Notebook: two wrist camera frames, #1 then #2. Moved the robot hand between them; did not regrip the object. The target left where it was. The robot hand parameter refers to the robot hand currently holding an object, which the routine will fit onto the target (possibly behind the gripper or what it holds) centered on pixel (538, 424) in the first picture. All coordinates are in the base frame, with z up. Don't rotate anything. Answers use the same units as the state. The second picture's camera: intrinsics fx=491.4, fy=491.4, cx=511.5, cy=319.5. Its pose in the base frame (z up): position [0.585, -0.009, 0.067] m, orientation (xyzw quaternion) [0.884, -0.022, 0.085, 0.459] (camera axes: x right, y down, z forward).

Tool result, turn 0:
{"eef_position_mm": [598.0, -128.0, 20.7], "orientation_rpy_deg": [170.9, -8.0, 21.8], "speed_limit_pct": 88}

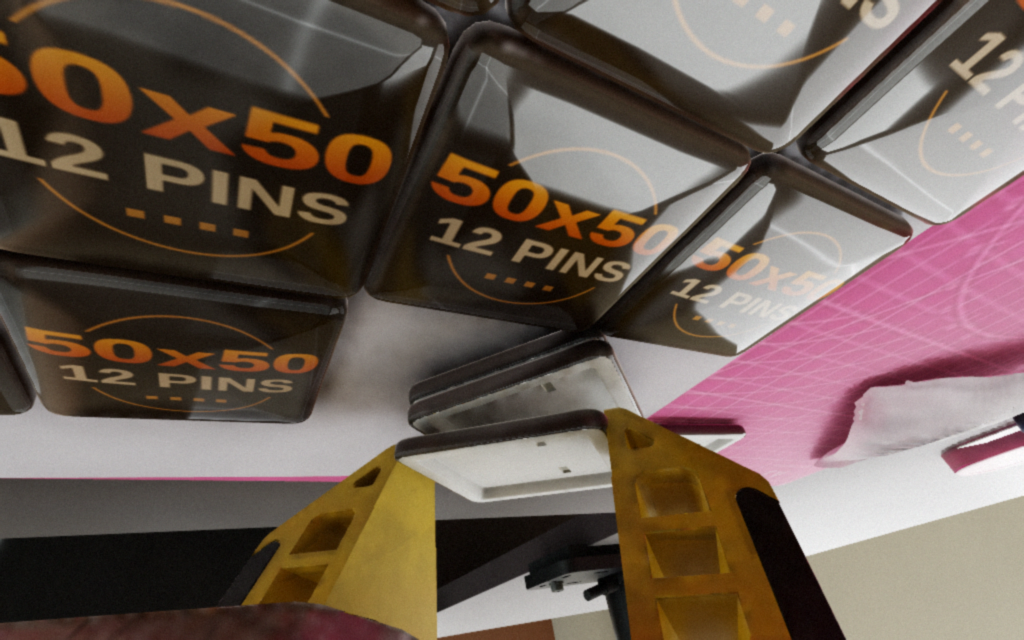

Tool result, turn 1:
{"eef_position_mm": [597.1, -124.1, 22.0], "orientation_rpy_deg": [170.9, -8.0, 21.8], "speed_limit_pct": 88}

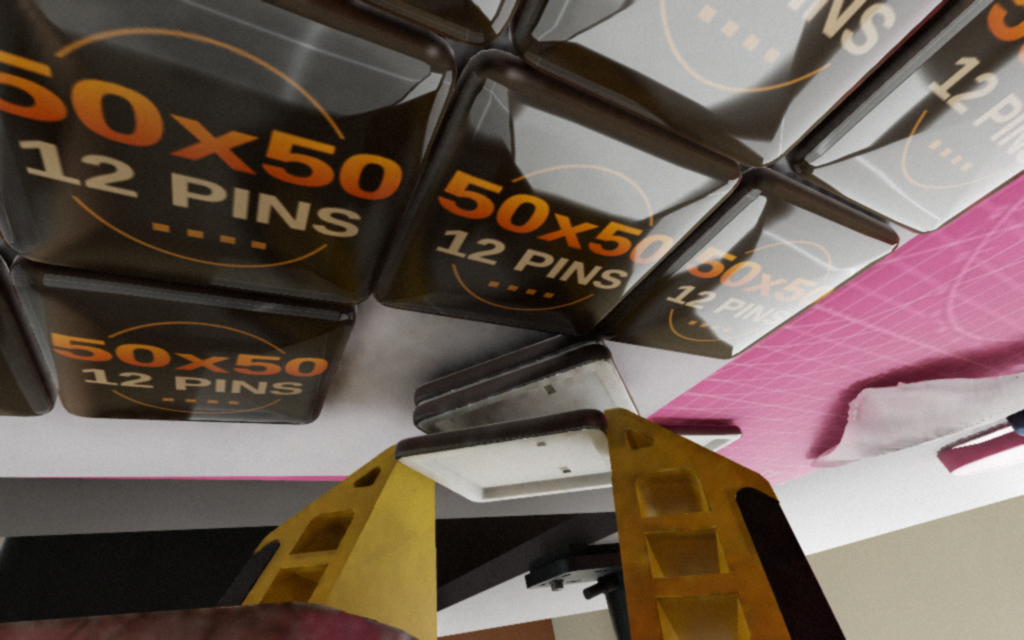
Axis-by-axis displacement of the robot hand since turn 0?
[-0.9, 3.9, 1.3]
